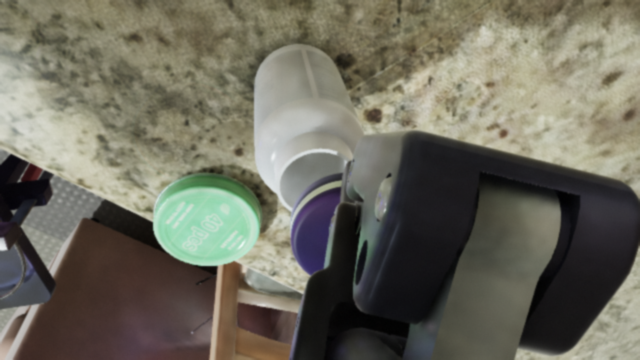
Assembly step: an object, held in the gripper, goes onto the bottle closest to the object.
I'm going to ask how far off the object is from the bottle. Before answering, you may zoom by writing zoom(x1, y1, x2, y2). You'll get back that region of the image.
zoom(230, 70, 450, 290)
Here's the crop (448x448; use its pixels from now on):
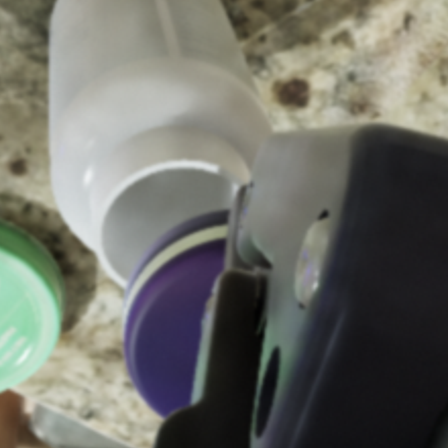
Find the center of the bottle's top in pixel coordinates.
[178, 234]
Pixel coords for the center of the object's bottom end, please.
[233, 306]
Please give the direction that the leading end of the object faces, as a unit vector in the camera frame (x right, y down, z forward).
[-0.06, -0.45, 0.89]
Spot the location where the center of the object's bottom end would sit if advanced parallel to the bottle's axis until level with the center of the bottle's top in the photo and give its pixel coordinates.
[215, 237]
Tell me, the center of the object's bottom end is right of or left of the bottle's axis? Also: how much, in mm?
right, 7 mm
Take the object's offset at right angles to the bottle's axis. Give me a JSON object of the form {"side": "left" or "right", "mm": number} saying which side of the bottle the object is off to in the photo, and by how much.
{"side": "right", "mm": 7}
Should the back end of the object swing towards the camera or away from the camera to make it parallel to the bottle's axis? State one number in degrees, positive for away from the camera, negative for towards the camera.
8
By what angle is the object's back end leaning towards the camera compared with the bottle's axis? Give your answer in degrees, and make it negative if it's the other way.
8
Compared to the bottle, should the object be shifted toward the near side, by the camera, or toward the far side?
Toward the near side, 3 mm.
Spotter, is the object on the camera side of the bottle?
No
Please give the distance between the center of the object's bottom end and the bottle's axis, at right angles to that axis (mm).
8 mm
